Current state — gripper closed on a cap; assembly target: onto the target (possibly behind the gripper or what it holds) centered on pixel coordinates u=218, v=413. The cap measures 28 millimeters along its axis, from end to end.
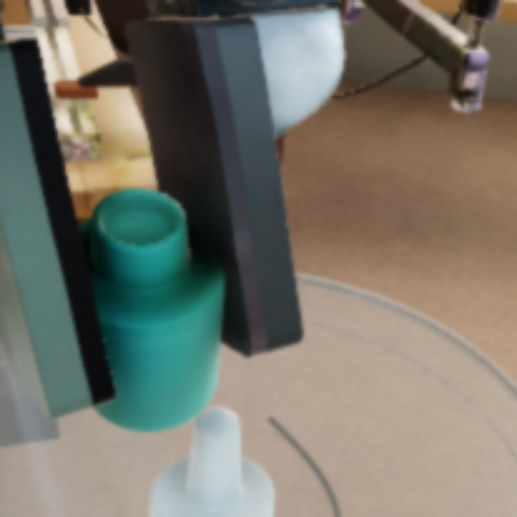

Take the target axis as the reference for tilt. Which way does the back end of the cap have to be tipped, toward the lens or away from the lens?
Away from the lens
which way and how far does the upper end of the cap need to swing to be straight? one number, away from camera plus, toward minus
+13°
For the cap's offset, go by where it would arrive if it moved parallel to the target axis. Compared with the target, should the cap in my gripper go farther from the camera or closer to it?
It should go farther from the camera.
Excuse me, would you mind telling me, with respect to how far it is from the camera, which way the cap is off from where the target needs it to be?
Too near the camera
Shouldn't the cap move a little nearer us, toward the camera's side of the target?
No
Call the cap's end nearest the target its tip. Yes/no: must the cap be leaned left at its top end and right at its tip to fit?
no
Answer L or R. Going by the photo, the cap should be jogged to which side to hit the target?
R
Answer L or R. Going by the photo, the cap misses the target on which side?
L
